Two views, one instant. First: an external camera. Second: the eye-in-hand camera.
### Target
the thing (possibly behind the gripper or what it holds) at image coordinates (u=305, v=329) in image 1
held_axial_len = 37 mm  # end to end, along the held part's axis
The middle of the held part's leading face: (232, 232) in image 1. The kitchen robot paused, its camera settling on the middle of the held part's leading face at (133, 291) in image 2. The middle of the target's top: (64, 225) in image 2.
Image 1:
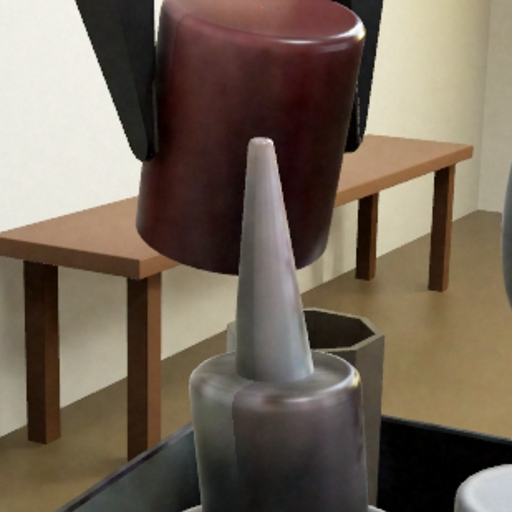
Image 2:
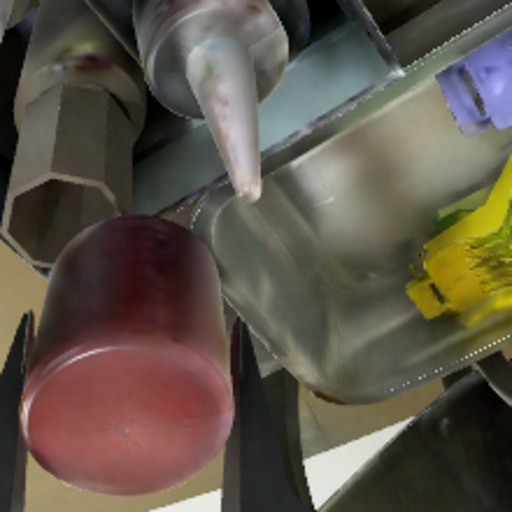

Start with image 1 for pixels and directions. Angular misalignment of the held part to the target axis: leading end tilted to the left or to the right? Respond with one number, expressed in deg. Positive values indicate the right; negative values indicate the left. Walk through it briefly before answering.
Leading end at (232, 232)
30 mm back along its center line: (255, 51)
If it were straight, that would be at (235, 42)
The difference has a component of 20.6 px to the right
At about 6.62 px/mm, that's 20.6 / 6.62 = 3.1 mm
Its tail end leans asin(3.1 / 30) = 6° that way, so its leading end points to the left
So: -6
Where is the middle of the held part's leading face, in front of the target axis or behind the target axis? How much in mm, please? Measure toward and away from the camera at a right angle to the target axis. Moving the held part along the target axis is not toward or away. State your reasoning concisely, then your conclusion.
Image 1: leading end at (232, 232), target at (305, 329)
Image 2: leading end at (133, 291), target at (64, 225)
Let g be the gap along the axis, d the offset away from image 1's camera, and s the offset to the right in image 1
s ≈ -12.4 mm
In image 1 it looks 15.1 mm out along the axis: 0.96 g + 0.29 d + 0.01 s = 15.1
In image 2 it looks 10.5 mm out along the axis: 0.66 g + 0.71 d - 0.25 s = 10.5
Solving: g = 17.7 mm, d = -6.0 mm
So: 6.0 mm in front
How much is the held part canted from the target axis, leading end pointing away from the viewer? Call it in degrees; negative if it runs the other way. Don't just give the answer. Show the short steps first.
If it were straight, the held part would be seen about 77° from end-on
It's seen about 65° from end-on
Its tail end leans 77 - 65 = 12° toward the viewer, so its leading end points away from the viewer
So: 12
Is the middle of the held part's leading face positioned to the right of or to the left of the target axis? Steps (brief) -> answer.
Leading end at (232, 232), target at (305, 329)
Gap along the axis ≈ 17.7 mm
Pushed straight on, it lands at (230, 338)
Its miss has a component of 74.9 px to the left
Scale that way ≈ 6.05 px/mm
Offset = 74.9 / 6.05 = 12.4 mm
So: Left
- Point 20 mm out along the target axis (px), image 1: (309, 213)
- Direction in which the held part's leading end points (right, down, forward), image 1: [-0.15, 0.89, 0.44]
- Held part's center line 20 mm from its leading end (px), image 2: (133, 357)
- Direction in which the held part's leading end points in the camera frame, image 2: [0.06, -0.41, 0.91]
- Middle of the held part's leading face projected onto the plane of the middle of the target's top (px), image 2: (134, 227)
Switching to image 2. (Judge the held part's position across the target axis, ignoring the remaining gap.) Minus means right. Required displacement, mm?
13.7 mm
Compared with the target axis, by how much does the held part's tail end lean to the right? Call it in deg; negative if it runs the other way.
-1
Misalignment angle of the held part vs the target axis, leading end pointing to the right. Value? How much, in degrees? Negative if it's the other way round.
1
